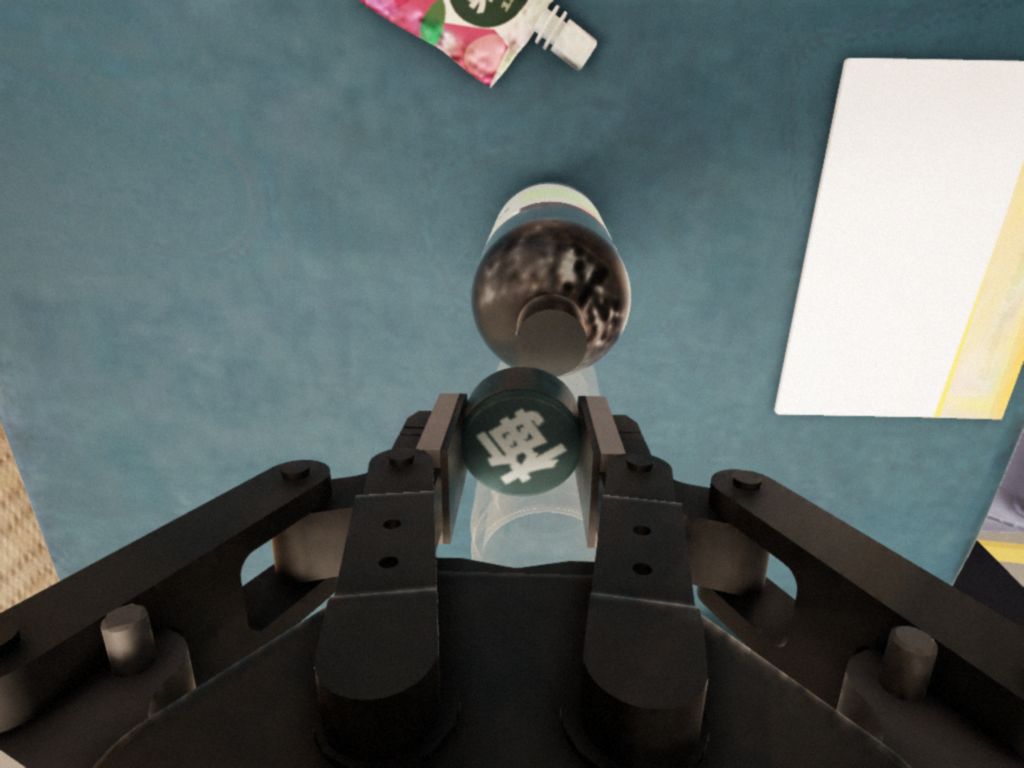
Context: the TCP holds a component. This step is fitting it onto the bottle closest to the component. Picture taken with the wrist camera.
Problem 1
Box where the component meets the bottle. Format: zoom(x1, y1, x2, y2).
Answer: zoom(420, 240, 680, 500)
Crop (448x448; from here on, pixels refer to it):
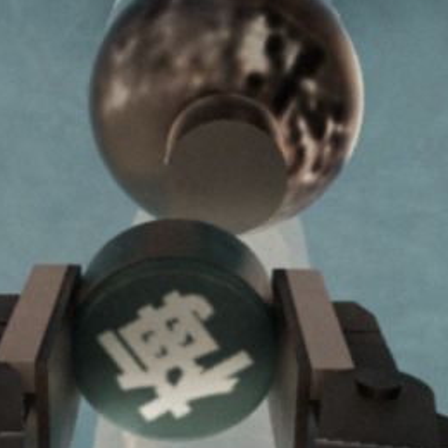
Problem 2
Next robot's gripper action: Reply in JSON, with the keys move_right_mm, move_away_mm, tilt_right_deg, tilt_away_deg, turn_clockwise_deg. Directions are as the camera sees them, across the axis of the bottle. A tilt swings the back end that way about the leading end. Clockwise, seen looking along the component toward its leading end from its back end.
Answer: {"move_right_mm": 8.2, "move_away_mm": -1.7, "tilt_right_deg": -1, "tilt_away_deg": 0, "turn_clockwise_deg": 0}
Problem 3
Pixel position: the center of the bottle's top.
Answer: [226, 179]
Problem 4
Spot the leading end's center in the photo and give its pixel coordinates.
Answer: [175, 307]
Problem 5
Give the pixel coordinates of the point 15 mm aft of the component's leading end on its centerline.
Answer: [174, 358]
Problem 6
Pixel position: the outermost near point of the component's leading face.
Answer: [176, 217]
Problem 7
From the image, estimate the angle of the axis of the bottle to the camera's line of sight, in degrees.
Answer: 21 degrees
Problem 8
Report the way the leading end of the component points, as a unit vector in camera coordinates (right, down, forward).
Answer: [0.03, -0.42, 0.91]
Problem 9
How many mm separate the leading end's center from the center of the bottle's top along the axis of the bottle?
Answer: 50.4 mm
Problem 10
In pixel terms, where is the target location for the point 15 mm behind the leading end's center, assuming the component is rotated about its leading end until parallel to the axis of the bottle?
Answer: [172, 357]
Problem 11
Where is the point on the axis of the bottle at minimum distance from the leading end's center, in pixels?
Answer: [230, 298]
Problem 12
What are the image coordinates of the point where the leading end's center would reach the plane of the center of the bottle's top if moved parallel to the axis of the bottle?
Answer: [184, 186]
